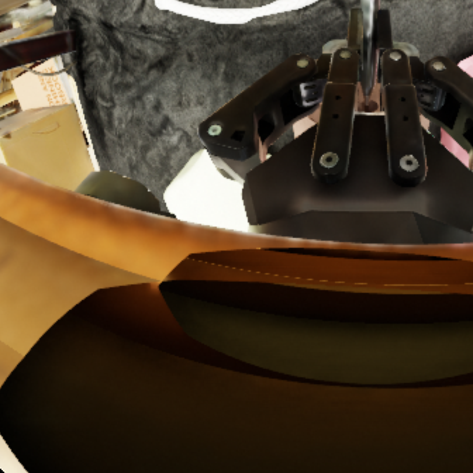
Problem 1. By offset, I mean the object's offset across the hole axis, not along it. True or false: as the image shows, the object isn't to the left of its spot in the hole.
False
